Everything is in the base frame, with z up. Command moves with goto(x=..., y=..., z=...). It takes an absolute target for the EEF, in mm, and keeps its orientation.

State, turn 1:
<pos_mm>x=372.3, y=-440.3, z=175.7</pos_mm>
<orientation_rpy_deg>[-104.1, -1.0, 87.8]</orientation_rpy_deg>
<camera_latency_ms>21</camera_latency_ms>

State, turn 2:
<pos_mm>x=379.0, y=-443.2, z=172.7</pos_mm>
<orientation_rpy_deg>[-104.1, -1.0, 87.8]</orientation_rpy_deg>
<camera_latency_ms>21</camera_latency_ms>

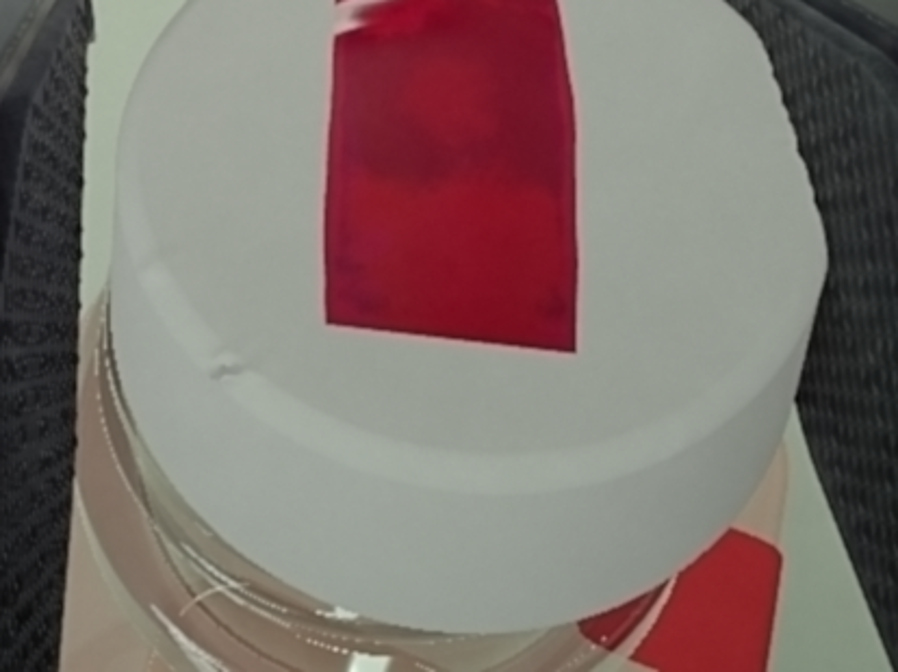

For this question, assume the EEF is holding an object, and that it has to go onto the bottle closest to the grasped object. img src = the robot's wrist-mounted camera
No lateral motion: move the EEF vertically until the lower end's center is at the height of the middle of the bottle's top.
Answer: goto(x=379.0, y=-443.2, z=170.8)
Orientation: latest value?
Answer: [-104.1, -1.0, 87.8]
